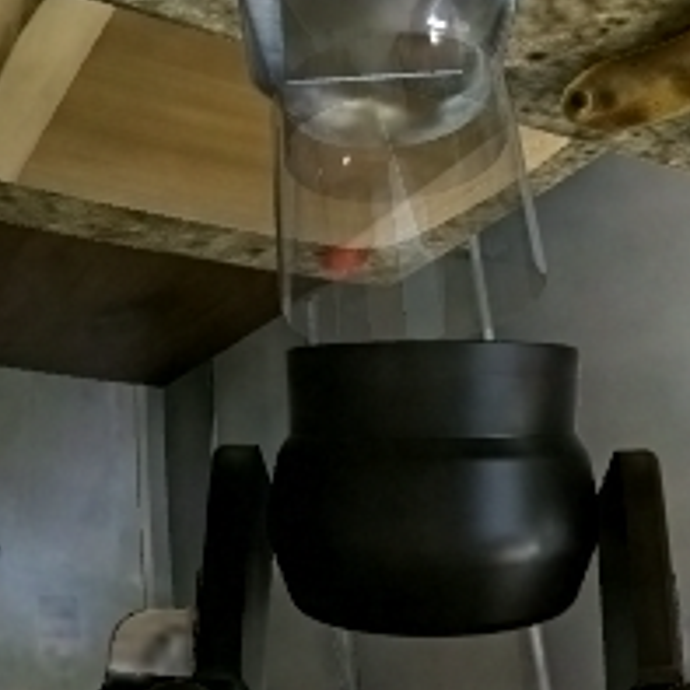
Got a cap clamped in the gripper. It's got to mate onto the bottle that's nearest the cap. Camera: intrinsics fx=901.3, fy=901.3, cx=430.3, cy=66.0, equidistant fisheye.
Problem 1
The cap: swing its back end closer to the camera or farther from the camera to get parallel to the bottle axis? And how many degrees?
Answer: 11° closer

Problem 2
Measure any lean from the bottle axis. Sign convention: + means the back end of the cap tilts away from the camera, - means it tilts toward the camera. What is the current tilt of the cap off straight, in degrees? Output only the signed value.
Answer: +11
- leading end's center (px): [432, 353]
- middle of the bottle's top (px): [416, 309]
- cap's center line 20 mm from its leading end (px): [433, 475]
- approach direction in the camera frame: [-0.13, -0.82, 0.55]
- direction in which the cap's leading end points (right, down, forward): [0.00, -0.92, 0.39]
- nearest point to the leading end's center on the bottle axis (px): [421, 353]
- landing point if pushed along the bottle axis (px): [426, 309]
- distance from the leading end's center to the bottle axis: 0.19 cm
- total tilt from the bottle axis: 13°
